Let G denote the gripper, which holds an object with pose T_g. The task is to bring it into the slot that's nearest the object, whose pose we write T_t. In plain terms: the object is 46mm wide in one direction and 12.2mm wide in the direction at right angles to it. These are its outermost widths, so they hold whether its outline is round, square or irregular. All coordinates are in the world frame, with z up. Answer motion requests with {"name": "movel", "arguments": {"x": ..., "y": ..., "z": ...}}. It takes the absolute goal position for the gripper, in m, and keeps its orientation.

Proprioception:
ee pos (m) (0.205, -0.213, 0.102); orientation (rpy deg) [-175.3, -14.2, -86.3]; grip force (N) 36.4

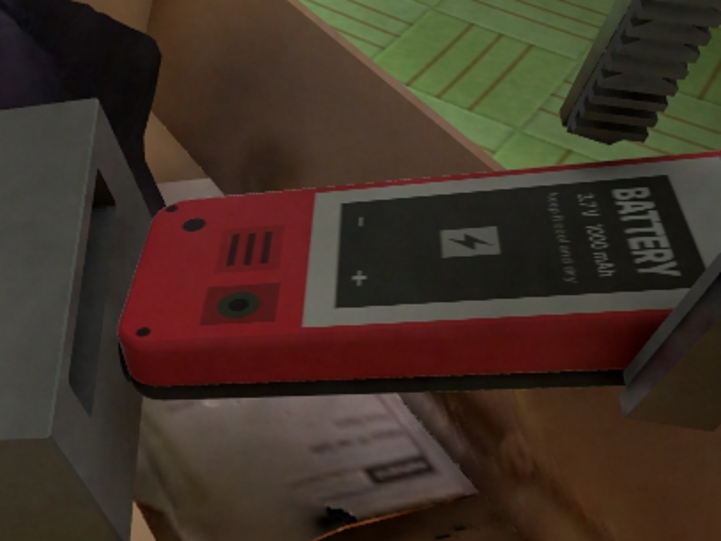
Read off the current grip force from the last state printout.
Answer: 36.4 N
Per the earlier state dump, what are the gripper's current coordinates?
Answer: (0.205, -0.213, 0.102)
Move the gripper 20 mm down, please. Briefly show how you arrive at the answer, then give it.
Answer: Now at (0.205, -0.213, 0.102)
Move by (0.000, 0.000, -0.020)
x: 0.205 + 0.000 = 0.205
y: -0.213 + 0.000 = -0.213
z: 0.102 - 0.020 = 0.082
=> {"name": "movel", "arguments": {"x": 0.205, "y": -0.213, "z": 0.082}}
